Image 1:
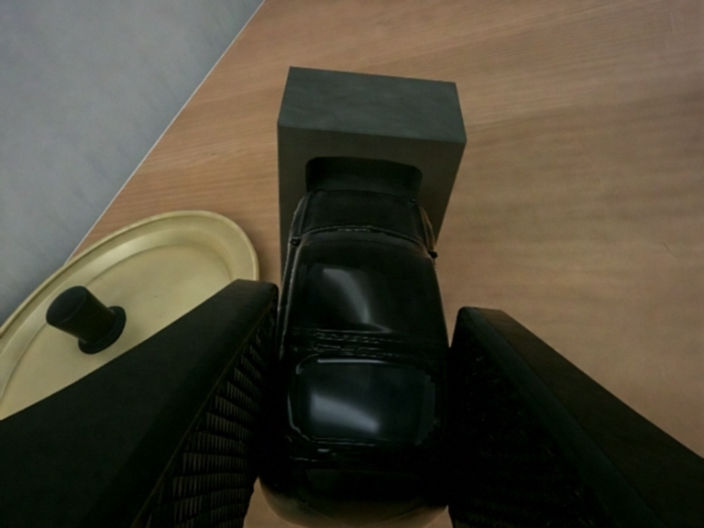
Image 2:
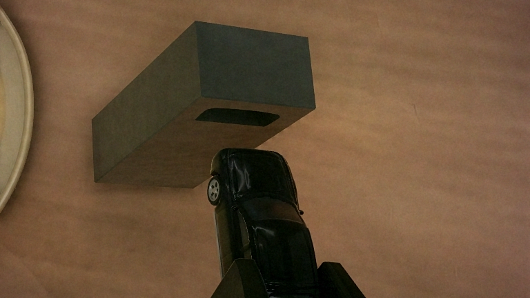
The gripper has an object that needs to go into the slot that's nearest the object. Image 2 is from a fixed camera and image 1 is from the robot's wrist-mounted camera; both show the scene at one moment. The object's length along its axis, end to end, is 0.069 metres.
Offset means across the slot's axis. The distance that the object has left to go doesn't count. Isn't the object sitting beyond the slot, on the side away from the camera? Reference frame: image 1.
No

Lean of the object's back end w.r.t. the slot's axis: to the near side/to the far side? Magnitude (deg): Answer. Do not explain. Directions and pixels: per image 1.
near side, 5 degrees

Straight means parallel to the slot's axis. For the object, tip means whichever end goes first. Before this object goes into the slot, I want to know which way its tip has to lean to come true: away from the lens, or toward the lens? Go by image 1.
Toward the lens

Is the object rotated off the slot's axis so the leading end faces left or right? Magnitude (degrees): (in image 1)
0 degrees
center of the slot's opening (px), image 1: (363, 180)
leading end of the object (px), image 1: (361, 201)
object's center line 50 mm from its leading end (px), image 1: (357, 396)
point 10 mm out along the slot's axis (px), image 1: (362, 207)
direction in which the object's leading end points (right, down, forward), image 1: [0.03, -0.68, 0.74]
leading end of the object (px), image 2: (248, 150)
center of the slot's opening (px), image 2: (239, 117)
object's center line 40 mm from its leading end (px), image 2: (264, 265)
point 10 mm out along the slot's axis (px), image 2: (241, 144)
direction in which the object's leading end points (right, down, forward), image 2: [-0.13, -0.91, 0.38]
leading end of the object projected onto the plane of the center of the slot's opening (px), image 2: (244, 111)
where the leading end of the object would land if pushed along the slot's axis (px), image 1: (362, 163)

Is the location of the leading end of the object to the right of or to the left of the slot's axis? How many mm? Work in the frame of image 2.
right, 2.0 mm

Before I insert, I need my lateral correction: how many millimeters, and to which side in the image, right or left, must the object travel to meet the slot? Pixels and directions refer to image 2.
2.0 mm, left
